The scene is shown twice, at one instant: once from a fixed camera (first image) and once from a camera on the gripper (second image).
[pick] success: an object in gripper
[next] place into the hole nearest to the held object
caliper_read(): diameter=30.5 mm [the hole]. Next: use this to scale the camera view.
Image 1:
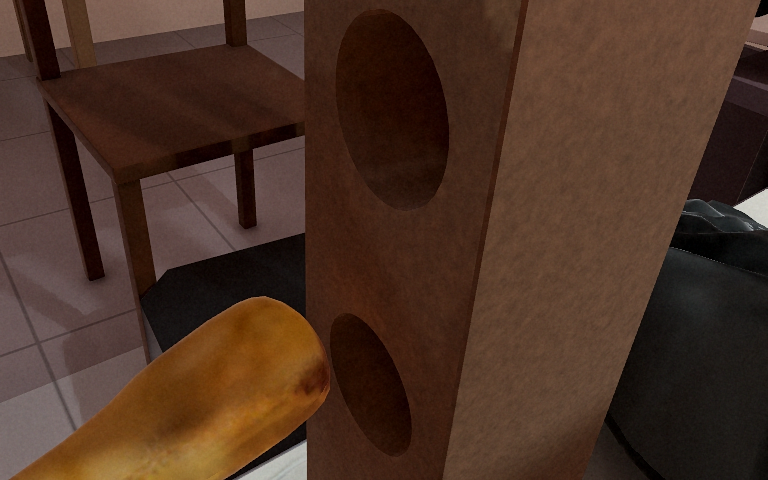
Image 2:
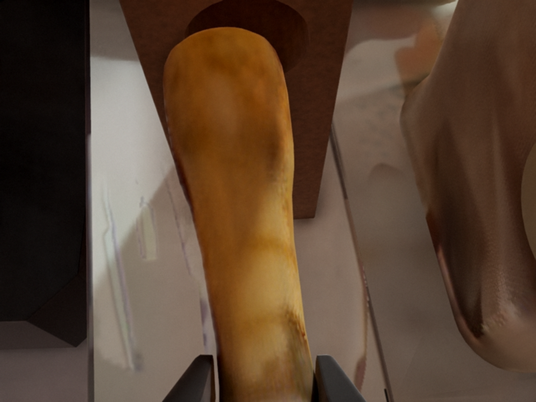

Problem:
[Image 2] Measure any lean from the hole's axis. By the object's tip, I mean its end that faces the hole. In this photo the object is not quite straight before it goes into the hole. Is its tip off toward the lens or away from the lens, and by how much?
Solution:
Toward the lens, 16°

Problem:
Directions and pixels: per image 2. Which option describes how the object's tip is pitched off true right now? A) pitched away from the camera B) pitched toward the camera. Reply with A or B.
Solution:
B

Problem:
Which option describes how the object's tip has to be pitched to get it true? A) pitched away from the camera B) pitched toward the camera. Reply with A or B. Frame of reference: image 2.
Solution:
A

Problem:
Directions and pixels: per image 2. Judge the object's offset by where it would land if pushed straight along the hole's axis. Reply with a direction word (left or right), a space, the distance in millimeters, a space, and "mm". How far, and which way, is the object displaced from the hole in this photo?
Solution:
left 6.5 mm

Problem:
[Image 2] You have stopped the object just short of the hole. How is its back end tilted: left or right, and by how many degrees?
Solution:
Right, 5°

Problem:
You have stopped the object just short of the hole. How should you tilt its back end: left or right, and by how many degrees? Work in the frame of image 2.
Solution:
Left, 5°

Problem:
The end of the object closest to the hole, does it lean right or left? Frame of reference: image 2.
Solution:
It leans left.

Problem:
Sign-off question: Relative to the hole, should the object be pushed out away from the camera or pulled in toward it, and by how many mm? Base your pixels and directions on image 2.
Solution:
Out away from the camera, 13.4 mm
